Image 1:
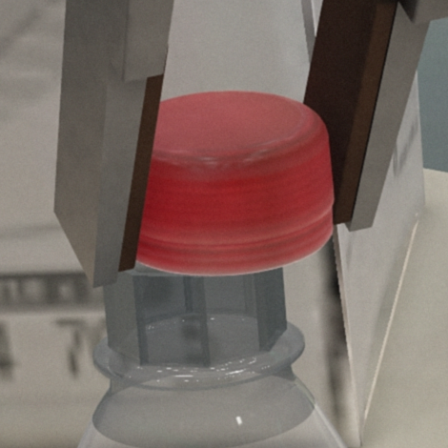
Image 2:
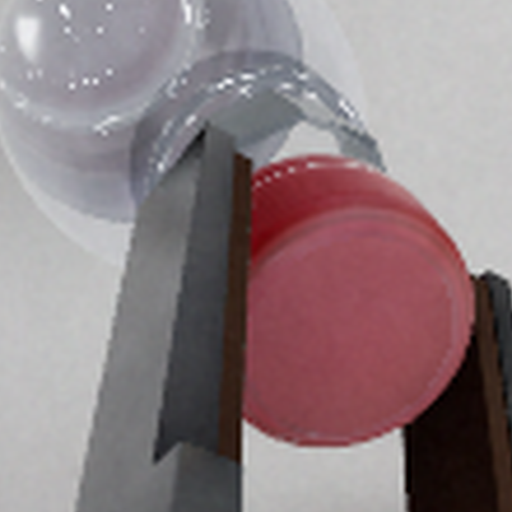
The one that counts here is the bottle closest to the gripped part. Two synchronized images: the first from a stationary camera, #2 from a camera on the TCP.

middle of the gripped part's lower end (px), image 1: [226, 235]
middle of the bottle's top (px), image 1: [190, 249]
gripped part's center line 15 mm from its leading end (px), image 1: [220, 140]
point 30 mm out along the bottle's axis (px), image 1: [174, 55]
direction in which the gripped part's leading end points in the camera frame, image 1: [0.06, 0.92, 0.40]
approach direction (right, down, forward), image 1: [0.08, 0.94, 0.33]
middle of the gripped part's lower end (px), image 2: [307, 274]
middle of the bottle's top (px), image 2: [298, 217]
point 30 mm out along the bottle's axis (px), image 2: [387, 303]
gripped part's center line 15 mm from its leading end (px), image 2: [342, 326]
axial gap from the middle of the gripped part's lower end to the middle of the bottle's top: 2.9 mm
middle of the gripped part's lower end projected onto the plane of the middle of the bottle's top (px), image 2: [300, 266]
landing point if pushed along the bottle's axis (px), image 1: [227, 254]
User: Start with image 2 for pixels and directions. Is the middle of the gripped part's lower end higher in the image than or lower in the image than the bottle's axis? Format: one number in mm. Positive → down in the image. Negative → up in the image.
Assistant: 6.6
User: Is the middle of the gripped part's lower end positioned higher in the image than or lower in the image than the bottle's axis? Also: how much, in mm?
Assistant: lower, 6.6 mm
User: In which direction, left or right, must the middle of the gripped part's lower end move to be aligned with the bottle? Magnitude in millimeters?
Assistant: left, 0.3 mm
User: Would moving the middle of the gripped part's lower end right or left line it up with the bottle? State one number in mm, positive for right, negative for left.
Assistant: -0.3
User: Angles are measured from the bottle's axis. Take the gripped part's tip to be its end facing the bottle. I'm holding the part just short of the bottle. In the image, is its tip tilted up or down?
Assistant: Up
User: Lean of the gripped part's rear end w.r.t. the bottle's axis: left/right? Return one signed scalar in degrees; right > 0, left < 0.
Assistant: -2
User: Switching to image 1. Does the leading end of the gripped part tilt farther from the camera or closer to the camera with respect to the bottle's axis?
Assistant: farther
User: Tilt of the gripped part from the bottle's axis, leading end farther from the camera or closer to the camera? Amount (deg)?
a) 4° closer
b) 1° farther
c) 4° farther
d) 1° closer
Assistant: c
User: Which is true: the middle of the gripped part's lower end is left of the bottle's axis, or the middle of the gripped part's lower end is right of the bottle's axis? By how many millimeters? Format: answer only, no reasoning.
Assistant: right, 5.4 mm
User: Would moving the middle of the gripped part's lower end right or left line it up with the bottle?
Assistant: left
